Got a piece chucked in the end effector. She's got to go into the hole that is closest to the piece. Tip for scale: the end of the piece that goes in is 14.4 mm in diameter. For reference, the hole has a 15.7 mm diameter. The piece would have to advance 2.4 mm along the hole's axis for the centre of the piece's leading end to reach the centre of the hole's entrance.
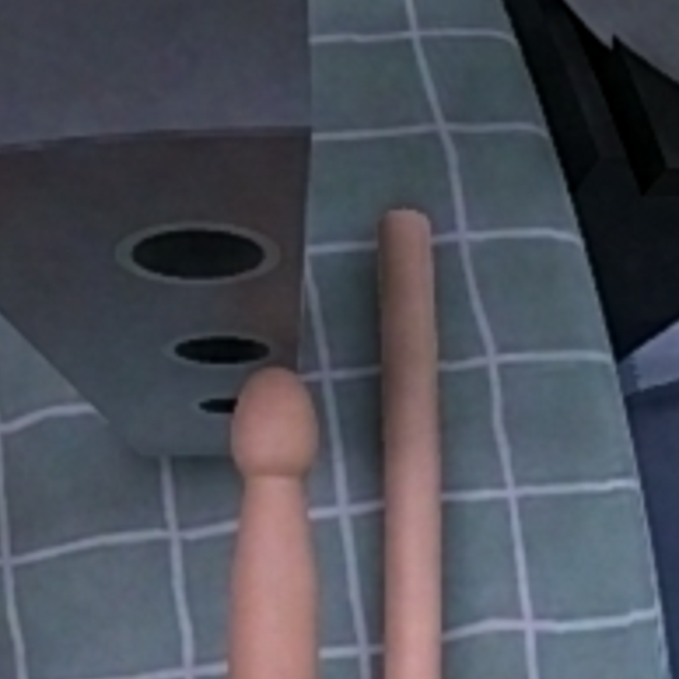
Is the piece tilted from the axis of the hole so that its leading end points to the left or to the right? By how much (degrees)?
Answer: left, 0.2°
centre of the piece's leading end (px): [274, 368]
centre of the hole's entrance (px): [222, 351]
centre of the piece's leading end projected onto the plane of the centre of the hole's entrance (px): [274, 354]
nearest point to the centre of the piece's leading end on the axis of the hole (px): [222, 365]
